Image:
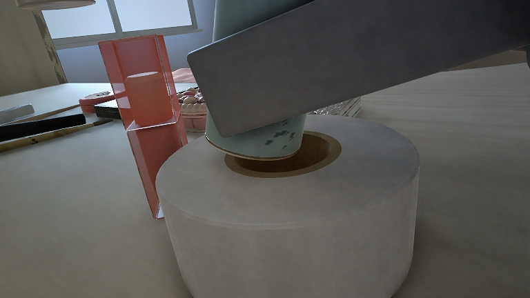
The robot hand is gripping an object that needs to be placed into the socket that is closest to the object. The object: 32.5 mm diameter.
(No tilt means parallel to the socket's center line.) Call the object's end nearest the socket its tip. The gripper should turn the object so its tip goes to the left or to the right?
So the tip goes to the right.
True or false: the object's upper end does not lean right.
false
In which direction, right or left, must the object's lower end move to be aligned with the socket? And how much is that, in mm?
Right, 10 mm
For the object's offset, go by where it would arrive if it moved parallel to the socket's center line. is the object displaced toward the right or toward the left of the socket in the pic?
toward the left
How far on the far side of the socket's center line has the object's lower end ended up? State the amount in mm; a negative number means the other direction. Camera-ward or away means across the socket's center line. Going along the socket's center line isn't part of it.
+1
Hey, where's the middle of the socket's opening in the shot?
(281, 150)
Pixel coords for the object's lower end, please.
(252, 141)
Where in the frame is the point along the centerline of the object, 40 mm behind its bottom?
(271, 15)
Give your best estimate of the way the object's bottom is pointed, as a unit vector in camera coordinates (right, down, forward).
[-0.15, 0.92, 0.37]
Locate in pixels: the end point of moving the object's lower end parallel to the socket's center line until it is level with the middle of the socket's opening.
(254, 152)
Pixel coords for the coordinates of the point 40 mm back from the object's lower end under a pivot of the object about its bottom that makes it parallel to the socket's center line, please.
(234, 14)
